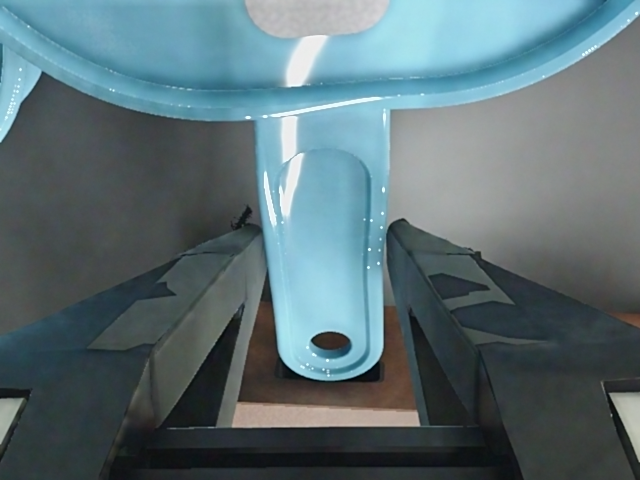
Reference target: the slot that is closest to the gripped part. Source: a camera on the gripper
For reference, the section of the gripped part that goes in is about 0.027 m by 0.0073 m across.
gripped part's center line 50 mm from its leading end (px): (328, 237)
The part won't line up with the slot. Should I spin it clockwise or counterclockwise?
Spin it 4° clockwise.
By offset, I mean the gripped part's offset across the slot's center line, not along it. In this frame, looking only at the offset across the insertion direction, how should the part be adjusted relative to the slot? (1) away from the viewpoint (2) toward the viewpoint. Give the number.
1
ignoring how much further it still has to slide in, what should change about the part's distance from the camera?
make it farther
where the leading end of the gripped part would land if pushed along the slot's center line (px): (330, 381)
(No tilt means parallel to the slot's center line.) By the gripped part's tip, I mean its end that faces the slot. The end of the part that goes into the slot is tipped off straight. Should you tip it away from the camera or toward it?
toward
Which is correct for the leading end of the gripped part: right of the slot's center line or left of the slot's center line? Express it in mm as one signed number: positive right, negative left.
0.2
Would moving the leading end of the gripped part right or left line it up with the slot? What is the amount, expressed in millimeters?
left, 0.2 mm
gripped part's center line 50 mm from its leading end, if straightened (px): (325, 217)
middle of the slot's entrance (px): (329, 370)
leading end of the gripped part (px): (330, 371)
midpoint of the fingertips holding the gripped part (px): (326, 227)
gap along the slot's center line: 3.5 mm
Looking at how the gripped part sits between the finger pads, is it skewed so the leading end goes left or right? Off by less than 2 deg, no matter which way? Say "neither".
neither
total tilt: 8 deg
